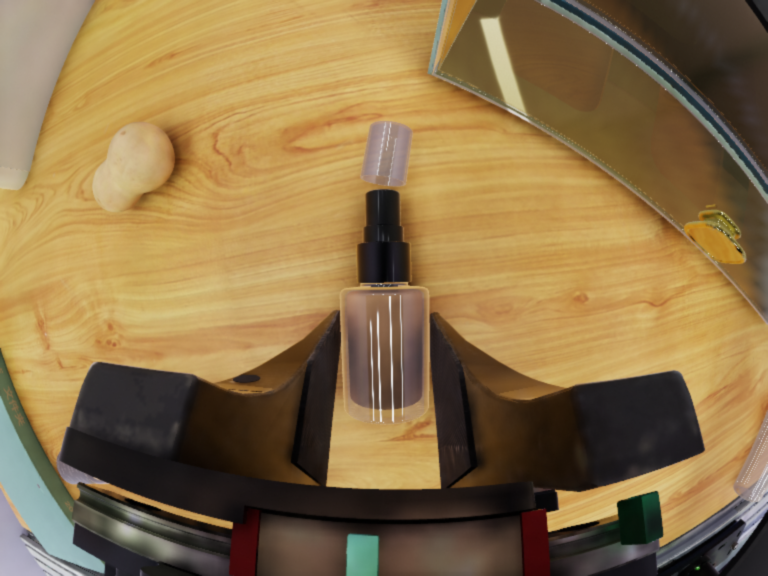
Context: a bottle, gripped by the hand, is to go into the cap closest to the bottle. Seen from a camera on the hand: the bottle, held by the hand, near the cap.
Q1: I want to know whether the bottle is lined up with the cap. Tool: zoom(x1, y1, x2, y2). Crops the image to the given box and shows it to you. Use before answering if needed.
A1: zoom(310, 140, 480, 310)
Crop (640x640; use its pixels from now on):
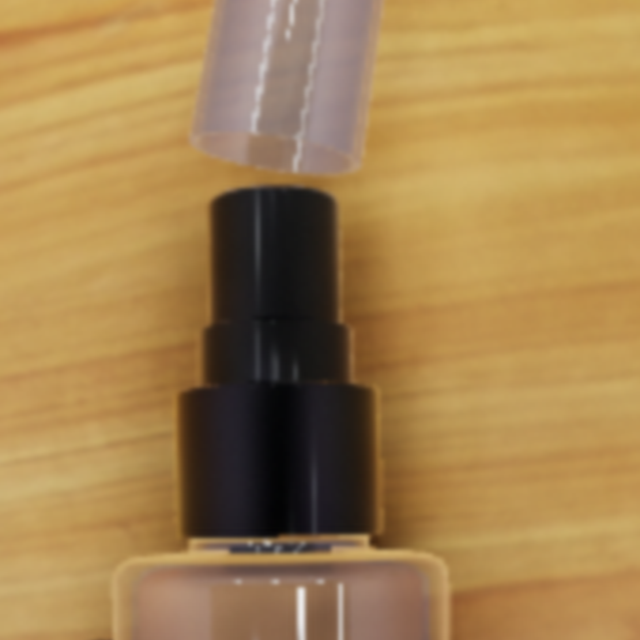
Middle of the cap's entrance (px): (274, 154)
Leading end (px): (273, 199)
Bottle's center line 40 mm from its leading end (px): (279, 558)
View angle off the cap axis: 78°
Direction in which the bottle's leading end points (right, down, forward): [-0.02, -1.00, -0.03]
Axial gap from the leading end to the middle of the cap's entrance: 5.1 mm
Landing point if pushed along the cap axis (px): (279, 155)

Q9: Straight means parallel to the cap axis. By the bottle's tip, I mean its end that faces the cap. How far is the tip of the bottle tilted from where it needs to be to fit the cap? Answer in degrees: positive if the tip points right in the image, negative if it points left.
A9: -10°

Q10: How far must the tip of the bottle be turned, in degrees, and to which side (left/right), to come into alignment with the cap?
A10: 10 degrees, right
